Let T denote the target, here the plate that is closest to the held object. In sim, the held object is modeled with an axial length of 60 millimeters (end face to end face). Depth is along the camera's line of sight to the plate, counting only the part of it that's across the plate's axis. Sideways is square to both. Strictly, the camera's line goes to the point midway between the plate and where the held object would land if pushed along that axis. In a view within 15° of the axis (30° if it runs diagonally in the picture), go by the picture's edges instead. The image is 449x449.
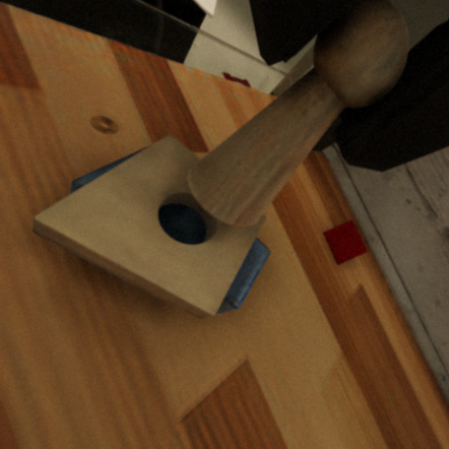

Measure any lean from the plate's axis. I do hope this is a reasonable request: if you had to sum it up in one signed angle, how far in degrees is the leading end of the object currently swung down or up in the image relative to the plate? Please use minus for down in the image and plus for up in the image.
-4°
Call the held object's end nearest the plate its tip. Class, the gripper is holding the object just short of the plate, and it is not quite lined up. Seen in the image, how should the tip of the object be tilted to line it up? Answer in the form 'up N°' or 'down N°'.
up 4°
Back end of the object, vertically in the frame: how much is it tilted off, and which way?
4°, up
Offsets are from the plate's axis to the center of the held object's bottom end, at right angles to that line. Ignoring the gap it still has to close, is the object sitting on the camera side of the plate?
No
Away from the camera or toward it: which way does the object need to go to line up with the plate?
toward
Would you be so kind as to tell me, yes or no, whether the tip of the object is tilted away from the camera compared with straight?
No
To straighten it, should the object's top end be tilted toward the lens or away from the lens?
Toward the lens, 14 degrees.
